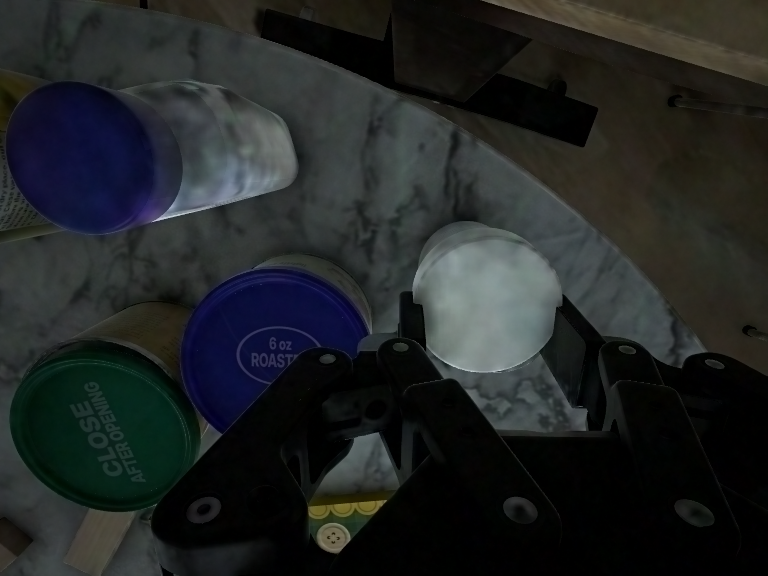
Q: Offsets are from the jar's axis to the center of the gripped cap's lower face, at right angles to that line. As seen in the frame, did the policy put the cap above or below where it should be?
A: Above
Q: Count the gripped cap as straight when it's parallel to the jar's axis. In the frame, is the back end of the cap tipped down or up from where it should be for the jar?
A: down
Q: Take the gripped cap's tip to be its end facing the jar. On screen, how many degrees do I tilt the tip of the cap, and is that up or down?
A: 4°, down
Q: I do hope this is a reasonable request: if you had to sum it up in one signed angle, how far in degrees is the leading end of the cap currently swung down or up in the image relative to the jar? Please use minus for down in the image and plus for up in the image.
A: +4°
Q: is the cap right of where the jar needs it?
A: no
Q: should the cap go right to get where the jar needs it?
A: yes
